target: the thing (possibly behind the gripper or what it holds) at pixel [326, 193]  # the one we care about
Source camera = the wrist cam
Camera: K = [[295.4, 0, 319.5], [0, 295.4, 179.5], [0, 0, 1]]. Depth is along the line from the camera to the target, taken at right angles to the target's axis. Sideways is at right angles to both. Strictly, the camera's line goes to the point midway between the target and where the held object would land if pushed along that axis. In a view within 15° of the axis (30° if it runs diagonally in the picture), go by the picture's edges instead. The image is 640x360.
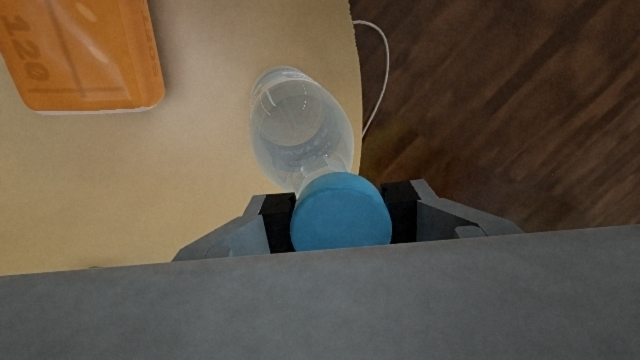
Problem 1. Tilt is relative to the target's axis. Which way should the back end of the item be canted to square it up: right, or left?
It should be canted right.
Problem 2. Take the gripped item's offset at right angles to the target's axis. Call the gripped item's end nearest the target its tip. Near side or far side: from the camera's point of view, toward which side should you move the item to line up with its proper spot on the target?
Far side
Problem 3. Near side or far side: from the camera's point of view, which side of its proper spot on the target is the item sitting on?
Near side
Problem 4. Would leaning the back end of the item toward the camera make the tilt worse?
Yes
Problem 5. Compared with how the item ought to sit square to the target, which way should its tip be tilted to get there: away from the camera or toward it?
Toward it
